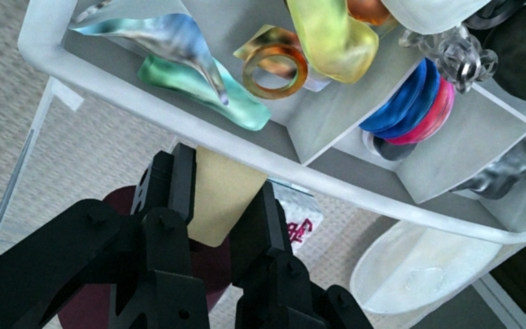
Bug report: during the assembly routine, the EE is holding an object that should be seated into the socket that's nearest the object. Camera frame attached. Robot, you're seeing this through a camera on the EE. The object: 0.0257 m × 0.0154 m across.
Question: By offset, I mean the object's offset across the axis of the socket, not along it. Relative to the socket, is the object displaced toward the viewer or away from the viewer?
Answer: Toward the viewer
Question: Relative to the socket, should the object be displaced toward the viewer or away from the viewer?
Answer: Away from the viewer
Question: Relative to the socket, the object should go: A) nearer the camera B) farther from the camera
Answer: B
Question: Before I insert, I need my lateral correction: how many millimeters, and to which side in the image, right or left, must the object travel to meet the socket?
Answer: 4 mm, left
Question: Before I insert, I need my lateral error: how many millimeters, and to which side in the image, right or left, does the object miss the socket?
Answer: 4 mm, right
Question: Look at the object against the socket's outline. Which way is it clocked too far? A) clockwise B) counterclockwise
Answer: A
